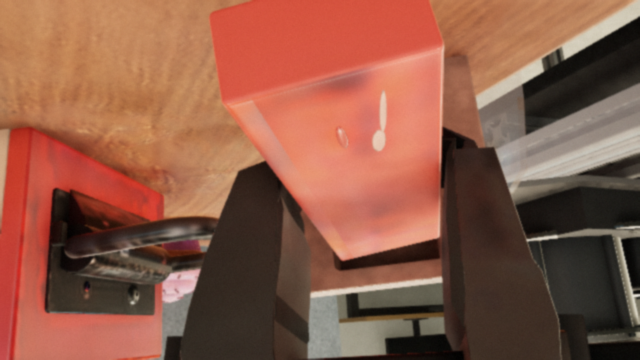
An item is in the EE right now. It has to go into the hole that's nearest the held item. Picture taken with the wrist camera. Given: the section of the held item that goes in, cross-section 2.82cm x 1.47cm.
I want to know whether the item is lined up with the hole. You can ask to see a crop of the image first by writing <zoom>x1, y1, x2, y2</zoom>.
<zoom>270, 20, 570, 320</zoom>
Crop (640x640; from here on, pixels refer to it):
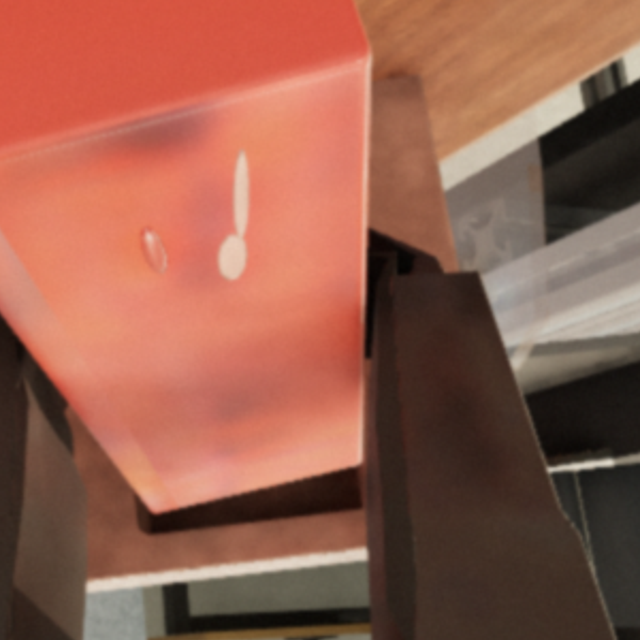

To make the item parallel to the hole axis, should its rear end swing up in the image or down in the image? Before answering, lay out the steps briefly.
Leading end at [243, 438]
50 mm back along its center line: [212, 295]
If it were straight, that would be at [222, 344]
The difference has a component of 49.7 px up in the image
At about 10.73 px/mm, that's 49.7 / 10.73 = 4.6 mm
Its rear end leans asin(4.6 / 50) = 5° that way, so its leading end points down in the image
Answer: down

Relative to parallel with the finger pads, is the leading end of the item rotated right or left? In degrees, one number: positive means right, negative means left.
-2

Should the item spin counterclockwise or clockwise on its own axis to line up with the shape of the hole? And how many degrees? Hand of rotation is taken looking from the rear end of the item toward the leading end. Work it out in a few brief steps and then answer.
Across its leading end, its midline runs from [139, 462] to [348, 412]
Matched to the hole, that would run from [137, 452] to [350, 423]
So it's rolled about 6° counterclockwise
Answer: clockwise, 6 degrees

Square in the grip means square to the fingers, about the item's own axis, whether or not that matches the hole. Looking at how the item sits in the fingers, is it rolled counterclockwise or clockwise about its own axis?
counterclockwise

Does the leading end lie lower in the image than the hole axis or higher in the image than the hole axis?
higher
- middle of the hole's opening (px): [245, 456]
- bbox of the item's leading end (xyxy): [128, 361, 363, 516]
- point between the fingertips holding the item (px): [203, 294]
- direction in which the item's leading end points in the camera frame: [0.16, 0.33, 0.93]
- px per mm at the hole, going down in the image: 7.5

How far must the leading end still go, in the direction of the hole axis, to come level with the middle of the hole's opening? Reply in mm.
Can't tell exactly from nearly end-on: roughly 0 to 12 mm. A look from the side would help.
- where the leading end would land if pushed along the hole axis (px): [244, 443]
